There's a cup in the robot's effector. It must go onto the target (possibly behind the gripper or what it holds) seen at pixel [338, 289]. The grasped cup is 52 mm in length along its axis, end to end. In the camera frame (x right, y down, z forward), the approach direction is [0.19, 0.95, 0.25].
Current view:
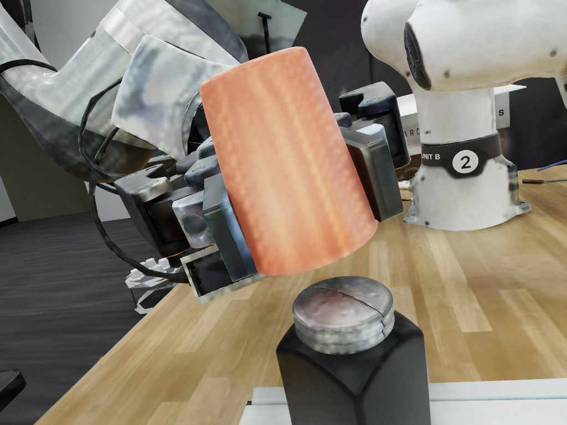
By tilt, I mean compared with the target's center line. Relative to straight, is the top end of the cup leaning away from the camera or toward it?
It leans 2 degrees toward the camera.
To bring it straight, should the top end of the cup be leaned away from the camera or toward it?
Lean it 2 degrees away from the camera.
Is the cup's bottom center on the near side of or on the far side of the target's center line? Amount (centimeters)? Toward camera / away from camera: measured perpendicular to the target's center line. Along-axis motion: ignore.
0.09 cm to the far side
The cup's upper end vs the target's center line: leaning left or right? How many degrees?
8° left
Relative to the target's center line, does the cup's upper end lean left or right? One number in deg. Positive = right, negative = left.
-8
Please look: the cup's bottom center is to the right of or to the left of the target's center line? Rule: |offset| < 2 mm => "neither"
left
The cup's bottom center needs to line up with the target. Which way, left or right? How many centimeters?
0.57 cm right
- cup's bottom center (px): (311, 241)
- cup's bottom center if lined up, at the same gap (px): (329, 238)
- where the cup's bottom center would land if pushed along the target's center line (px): (320, 291)
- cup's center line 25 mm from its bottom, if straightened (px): (295, 159)
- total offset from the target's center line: 0.57 cm
